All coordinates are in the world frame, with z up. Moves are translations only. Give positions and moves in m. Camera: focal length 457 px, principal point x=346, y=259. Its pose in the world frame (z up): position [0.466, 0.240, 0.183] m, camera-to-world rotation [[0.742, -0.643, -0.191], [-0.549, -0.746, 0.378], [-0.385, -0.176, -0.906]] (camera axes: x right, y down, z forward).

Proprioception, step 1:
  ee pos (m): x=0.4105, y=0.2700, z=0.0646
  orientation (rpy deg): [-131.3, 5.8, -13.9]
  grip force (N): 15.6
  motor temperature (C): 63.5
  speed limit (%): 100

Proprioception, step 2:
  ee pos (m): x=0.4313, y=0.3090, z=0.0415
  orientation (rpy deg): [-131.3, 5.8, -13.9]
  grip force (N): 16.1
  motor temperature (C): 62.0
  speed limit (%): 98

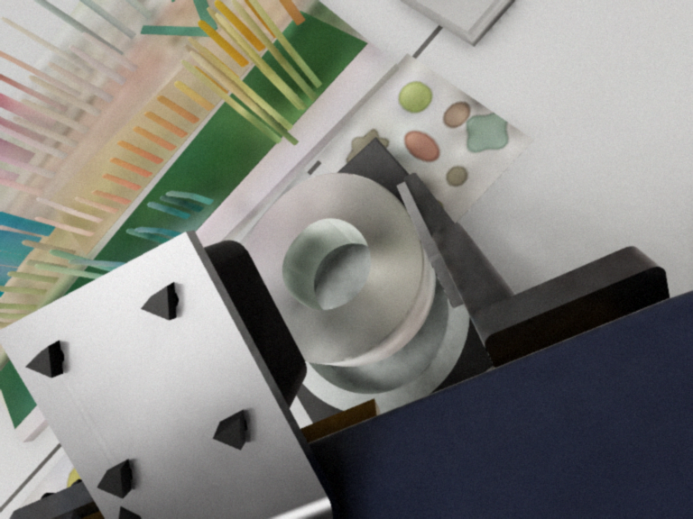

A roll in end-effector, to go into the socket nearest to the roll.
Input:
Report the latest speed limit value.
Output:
98%
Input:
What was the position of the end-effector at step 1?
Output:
x=0.4105, y=0.2700, z=0.0646
